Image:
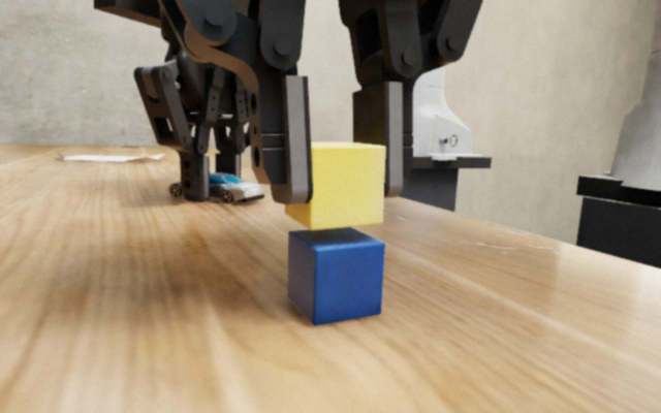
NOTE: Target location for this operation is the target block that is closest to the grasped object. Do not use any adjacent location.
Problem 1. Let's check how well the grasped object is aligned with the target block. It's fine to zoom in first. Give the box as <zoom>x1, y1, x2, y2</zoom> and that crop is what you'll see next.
<zoom>240, 120, 430, 310</zoom>
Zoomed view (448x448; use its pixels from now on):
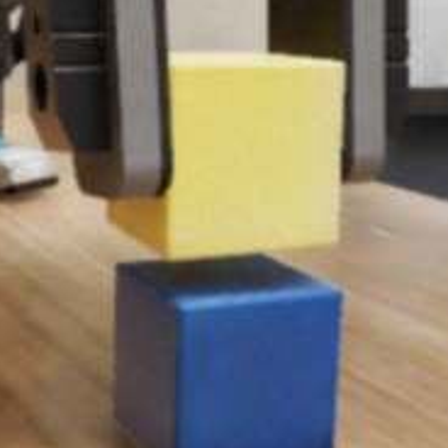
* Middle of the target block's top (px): (225, 275)
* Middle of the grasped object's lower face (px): (217, 234)
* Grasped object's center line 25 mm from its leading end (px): (220, 62)
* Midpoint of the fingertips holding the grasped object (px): (225, 137)
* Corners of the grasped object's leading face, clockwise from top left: (105, 222), (257, 211), (339, 246), (166, 263)
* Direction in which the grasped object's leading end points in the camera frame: [-0.02, 0.98, 0.20]

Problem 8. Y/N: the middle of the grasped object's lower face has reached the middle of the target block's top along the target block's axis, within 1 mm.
No
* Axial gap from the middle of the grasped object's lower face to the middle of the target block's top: 5.6 mm
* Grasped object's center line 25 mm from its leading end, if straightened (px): (224, 62)
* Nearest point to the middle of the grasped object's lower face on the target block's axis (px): (227, 237)

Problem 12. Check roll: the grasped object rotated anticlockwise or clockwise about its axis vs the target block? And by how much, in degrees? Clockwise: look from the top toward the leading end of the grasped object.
Clockwise, 1°

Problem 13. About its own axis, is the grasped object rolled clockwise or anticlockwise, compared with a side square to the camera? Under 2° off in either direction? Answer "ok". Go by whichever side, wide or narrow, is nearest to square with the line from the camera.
Anticlockwise

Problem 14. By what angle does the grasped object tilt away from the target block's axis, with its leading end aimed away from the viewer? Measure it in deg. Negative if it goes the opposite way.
+1

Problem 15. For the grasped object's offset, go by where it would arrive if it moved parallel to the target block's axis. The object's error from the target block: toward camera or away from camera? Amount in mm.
Away from camera, 2.2 mm.

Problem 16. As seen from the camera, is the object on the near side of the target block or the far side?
far
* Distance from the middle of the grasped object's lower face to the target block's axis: 2.6 mm
